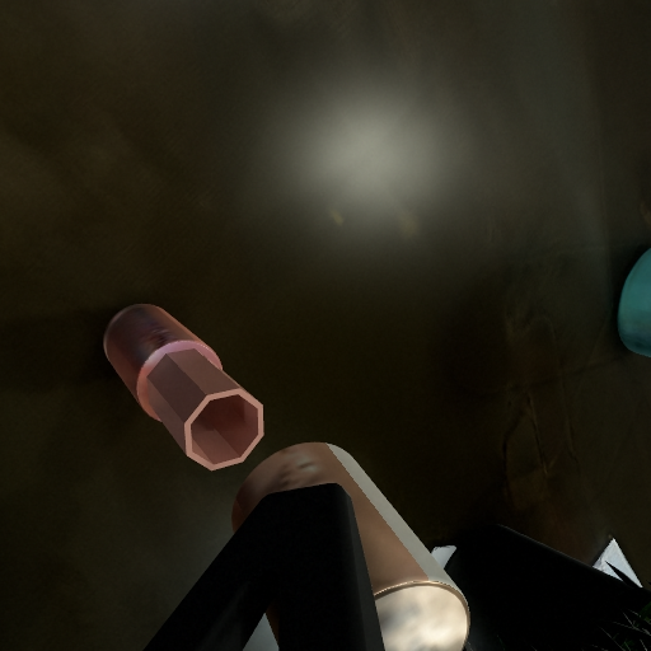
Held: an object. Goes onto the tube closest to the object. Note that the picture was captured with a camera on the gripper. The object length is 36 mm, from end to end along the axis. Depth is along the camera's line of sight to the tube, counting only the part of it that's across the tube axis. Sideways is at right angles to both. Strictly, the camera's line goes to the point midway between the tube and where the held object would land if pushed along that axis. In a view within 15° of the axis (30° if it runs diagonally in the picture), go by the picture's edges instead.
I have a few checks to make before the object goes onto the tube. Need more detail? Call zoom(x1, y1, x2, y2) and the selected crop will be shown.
zoom(110, 320, 370, 580)
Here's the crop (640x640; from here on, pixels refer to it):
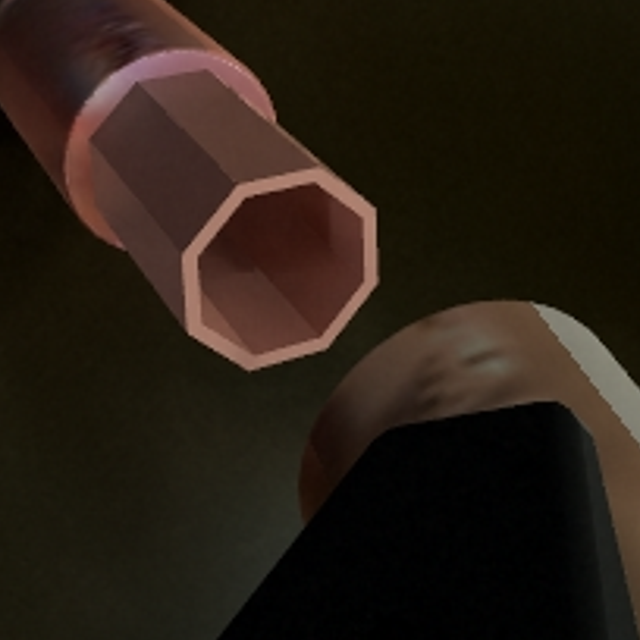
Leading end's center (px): [464, 447]
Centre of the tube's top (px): [284, 269]
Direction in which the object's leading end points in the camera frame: [-0.39, -0.34, 0.86]
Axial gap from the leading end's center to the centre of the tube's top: 34.4 mm
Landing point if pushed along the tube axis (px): [290, 264]
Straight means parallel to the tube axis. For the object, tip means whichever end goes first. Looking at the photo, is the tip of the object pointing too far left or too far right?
It's pointing too far right.
